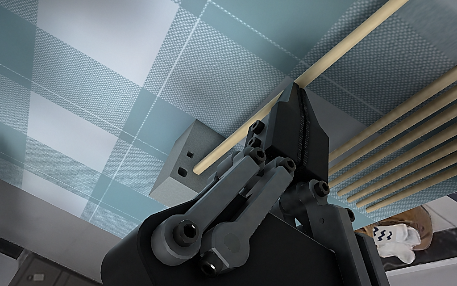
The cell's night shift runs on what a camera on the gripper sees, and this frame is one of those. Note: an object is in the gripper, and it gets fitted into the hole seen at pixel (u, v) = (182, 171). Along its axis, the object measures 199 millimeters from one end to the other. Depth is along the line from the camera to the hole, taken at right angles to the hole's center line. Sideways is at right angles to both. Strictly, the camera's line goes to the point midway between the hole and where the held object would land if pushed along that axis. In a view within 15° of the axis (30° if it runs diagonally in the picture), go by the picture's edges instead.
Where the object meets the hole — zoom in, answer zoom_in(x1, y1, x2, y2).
zoom_in(160, 110, 260, 210)
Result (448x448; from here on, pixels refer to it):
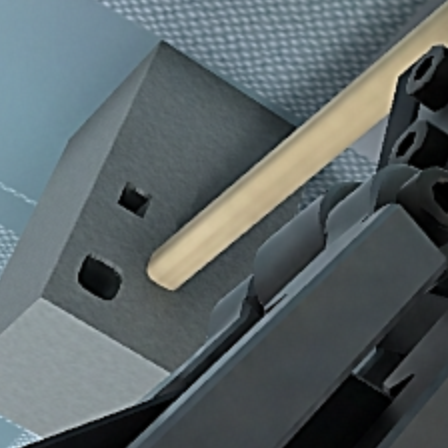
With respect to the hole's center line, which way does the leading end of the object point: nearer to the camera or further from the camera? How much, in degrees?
Nearer, 6°
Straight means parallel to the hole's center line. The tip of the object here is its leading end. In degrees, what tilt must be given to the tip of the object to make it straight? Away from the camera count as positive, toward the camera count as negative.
+6°
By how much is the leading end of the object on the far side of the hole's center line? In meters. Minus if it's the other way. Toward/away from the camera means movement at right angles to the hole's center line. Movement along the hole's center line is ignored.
0.0081
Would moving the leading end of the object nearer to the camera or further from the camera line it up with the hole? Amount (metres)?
Nearer, 0.0081 m
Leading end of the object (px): (163, 272)
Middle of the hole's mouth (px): (100, 276)
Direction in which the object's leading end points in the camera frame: [-0.57, 0.48, 0.66]
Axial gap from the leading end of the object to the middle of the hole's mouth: 0.0014 m
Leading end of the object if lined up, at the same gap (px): (104, 272)
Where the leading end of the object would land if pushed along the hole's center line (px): (159, 275)
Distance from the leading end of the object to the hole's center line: 0.0098 m
